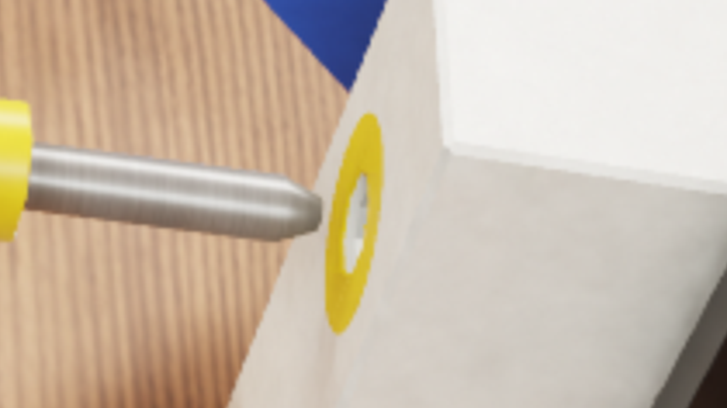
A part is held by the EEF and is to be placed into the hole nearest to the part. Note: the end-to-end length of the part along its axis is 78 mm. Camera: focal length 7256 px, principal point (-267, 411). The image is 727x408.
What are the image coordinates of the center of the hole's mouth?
(353, 223)

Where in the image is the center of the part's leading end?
(319, 214)

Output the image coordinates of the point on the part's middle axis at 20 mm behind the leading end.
(152, 192)

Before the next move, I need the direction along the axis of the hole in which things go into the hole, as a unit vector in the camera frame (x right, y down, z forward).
[0.98, 0.14, 0.14]

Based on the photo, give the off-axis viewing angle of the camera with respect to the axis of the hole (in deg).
77

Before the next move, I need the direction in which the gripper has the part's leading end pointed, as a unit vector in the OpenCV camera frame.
[0.98, 0.12, 0.17]

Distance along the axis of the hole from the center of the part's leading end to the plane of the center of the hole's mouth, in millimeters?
3.7 mm

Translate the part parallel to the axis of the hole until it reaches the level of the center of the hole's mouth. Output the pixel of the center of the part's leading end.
(350, 218)

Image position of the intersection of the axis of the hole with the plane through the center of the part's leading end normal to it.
(322, 218)

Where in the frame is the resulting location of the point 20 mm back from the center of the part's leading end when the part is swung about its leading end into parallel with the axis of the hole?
(151, 190)

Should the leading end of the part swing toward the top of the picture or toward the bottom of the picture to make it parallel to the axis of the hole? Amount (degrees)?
1 deg down
